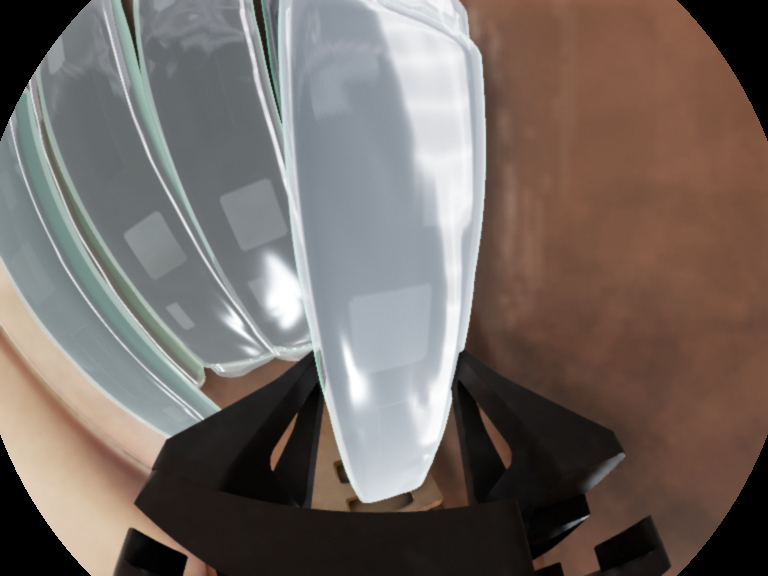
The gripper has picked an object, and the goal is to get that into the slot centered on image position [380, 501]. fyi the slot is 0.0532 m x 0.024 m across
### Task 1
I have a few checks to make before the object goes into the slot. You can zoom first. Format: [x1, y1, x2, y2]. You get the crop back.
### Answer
[230, 300, 490, 560]
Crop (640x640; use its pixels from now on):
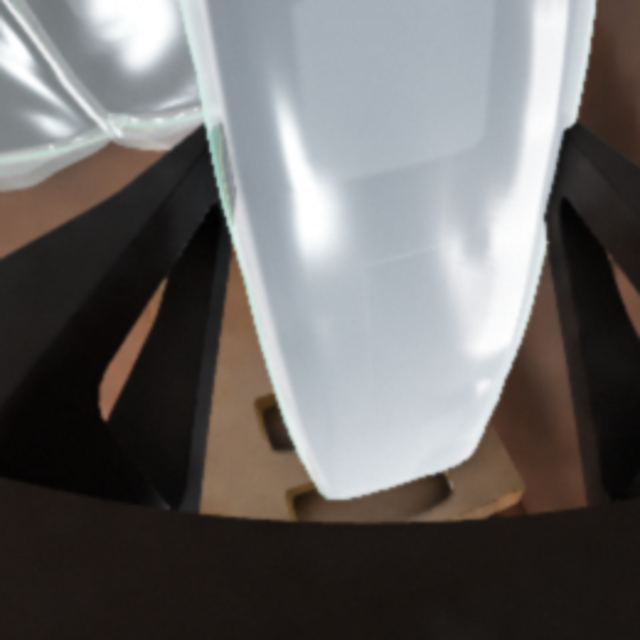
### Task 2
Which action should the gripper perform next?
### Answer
Swing the object's tail end 4° left and 8° down in the image, pivoting on its leading end. Move the object 0.009 m left and 0.012 m down in the image. Then push it straight in.
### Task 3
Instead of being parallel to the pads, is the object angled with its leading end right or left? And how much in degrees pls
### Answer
right, 1°
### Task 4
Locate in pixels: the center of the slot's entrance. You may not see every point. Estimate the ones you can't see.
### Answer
(369,497)
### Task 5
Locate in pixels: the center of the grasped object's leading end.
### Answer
(391,455)
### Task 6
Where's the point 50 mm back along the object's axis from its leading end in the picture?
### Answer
(390,389)
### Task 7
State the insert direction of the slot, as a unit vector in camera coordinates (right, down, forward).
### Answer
[0.09, 0.80, 0.60]
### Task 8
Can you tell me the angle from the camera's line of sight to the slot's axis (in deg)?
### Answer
11°
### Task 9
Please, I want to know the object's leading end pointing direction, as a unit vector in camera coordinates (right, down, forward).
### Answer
[0.02, 0.87, 0.49]
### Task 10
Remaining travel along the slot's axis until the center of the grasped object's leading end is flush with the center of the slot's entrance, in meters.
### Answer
Can't tell exactly from nearly end-on: probably 0.012 to 0.038 m. A look from the side would help.
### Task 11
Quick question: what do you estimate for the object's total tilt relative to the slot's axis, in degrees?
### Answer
9°
